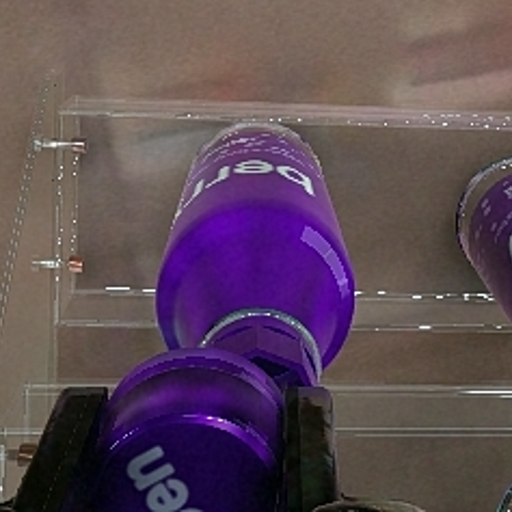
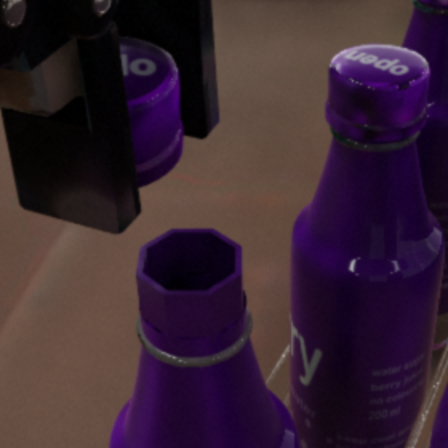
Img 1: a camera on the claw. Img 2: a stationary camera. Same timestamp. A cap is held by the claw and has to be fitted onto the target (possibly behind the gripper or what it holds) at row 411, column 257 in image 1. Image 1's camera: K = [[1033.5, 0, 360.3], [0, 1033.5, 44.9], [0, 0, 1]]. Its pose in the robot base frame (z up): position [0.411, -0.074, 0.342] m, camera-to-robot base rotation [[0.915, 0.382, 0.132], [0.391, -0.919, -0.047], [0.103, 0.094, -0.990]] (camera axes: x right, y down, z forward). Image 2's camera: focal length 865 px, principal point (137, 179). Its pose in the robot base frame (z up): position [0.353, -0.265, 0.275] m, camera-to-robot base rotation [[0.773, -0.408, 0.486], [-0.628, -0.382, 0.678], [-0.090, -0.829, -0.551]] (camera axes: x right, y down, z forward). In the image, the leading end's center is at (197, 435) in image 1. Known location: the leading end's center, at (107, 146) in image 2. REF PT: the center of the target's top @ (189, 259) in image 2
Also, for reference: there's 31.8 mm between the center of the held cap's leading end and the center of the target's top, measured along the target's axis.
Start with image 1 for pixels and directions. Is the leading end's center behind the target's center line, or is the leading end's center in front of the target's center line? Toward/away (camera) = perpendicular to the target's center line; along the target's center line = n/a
in front

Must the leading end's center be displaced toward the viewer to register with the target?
no

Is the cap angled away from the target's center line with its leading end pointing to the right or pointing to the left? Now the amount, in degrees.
right, 1.9 degrees

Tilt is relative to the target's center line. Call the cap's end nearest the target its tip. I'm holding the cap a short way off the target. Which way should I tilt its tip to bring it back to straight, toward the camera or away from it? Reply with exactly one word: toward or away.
away
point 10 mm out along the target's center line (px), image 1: (257, 436)
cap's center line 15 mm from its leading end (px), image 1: (187, 494)
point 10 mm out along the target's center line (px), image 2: (187, 222)
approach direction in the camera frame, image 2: [0.09, 0.83, 0.55]
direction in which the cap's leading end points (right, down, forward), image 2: [0.04, 0.79, 0.61]
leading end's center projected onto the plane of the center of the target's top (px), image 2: (123, 273)
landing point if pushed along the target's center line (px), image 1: (206, 354)

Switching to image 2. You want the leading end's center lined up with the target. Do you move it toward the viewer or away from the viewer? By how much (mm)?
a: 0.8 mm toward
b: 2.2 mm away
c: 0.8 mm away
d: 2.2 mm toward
b

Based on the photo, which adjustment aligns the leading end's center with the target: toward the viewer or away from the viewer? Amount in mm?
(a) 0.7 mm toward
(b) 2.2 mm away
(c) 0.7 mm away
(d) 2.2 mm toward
b
